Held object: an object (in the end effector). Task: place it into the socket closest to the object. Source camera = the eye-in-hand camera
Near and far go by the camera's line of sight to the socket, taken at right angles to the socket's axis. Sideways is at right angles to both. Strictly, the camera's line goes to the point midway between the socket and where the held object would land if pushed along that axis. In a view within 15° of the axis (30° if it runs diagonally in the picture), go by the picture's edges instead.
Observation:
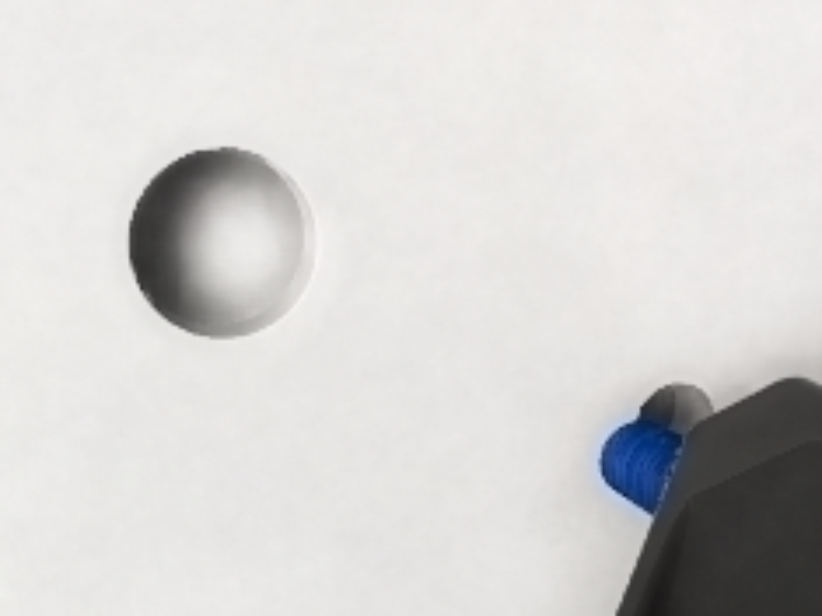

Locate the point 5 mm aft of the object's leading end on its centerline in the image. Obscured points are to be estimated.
(657, 469)

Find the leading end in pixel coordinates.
(636, 456)

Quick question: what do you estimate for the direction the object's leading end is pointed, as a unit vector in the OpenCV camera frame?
[-0.39, -0.01, 0.92]

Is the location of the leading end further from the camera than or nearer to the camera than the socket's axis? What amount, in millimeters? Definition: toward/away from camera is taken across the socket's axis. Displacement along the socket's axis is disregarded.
3.8 mm nearer

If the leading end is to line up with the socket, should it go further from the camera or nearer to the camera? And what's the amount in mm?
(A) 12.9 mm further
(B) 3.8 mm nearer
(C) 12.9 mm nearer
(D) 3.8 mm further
D

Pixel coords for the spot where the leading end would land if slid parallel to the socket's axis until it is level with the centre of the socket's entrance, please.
(625, 450)

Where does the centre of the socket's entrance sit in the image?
(676, 425)
